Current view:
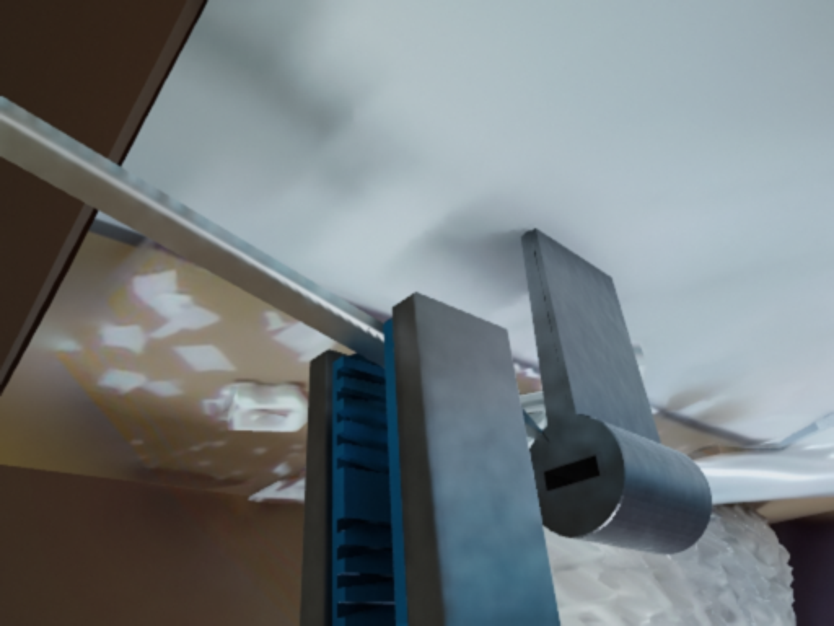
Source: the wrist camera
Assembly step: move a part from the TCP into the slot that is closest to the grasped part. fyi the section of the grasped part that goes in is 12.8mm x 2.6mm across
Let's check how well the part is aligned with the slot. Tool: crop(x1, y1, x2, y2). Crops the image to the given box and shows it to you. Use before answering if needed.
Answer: crop(480, 340, 700, 560)
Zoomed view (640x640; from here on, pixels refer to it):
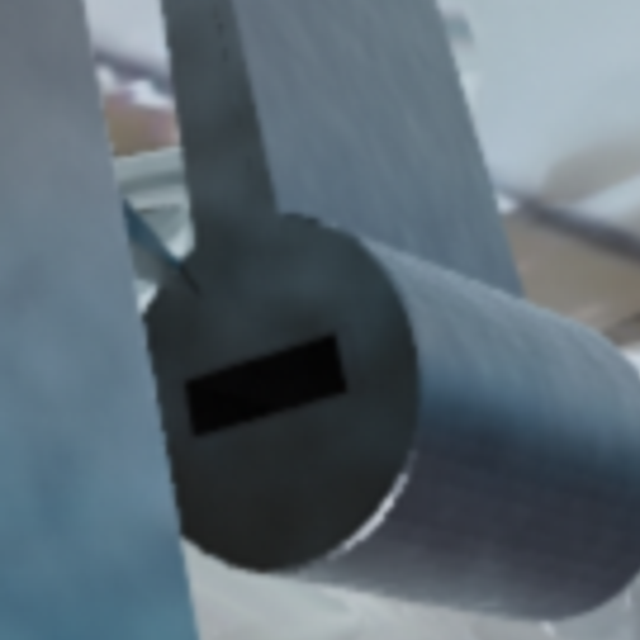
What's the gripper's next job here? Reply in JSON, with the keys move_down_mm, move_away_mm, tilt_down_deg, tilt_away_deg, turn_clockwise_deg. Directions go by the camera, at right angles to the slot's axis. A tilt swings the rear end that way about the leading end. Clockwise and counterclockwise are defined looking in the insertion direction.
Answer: {"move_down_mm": 5.0, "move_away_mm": 6.0, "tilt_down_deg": 9, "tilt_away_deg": -7, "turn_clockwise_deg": -19}
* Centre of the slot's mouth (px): (262, 386)
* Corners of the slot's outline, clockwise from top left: (184, 381), (335, 333), (347, 392), (193, 437)
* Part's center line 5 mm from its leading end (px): (158, 274)
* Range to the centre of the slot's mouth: 15.6 cm
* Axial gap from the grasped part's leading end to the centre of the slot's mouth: 1.79 cm
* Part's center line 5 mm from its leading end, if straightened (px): (161, 285)
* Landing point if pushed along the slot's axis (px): (340, 344)
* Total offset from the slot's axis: 0.78 cm
